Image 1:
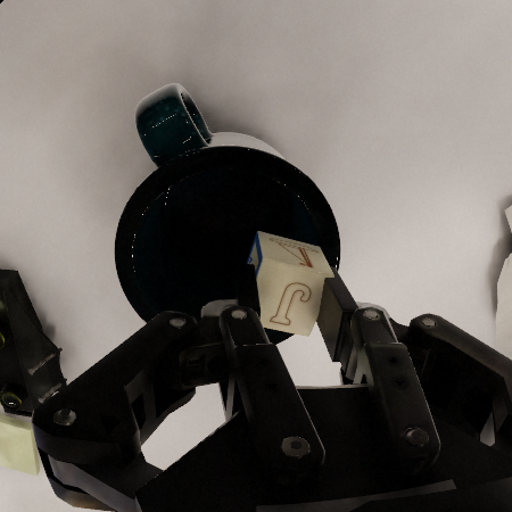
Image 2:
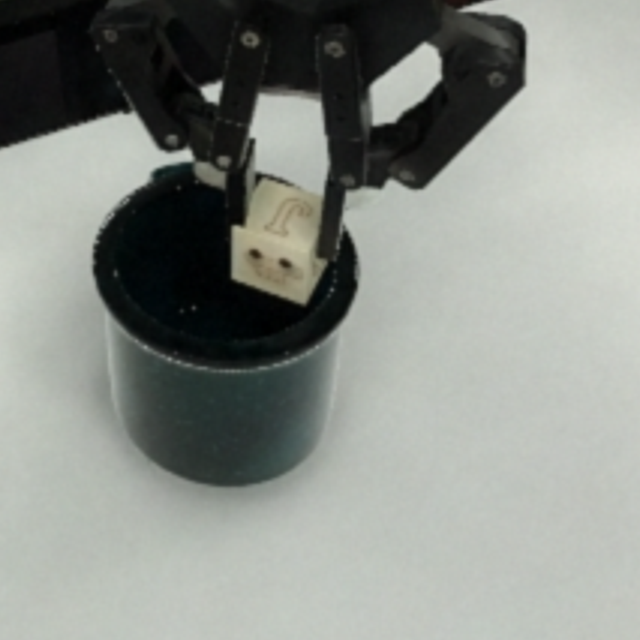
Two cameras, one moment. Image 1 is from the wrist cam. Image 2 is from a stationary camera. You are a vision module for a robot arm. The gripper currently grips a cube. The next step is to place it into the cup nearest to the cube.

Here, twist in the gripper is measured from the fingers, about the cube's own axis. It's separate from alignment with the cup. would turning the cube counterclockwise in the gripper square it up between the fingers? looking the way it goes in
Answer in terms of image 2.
yes

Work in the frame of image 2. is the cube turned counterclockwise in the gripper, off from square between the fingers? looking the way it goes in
no

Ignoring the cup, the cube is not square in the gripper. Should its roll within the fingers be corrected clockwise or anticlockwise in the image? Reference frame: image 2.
Anticlockwise

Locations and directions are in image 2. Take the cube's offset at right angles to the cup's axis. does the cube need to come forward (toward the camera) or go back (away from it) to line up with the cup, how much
back, 4 mm

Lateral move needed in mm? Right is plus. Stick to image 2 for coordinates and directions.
-23 mm

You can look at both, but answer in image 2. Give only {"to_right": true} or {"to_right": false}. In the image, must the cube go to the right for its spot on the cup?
{"to_right": false}

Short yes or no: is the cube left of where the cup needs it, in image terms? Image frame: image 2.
No
